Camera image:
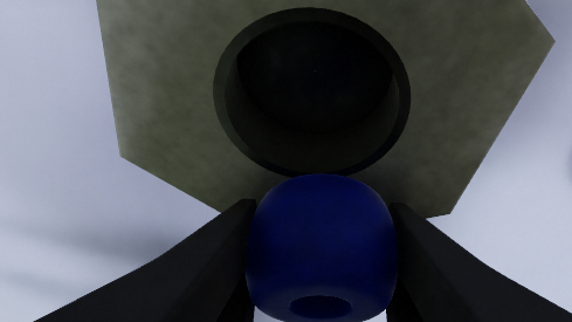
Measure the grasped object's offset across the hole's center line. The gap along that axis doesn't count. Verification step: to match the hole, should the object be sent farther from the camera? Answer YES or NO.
NO
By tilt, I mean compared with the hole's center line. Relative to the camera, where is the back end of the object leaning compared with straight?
Away from the camera
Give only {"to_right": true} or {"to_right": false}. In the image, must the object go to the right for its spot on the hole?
{"to_right": false}
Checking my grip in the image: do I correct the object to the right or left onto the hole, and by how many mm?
Left, 3.2 mm
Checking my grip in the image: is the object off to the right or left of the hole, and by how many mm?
Right, 3.2 mm
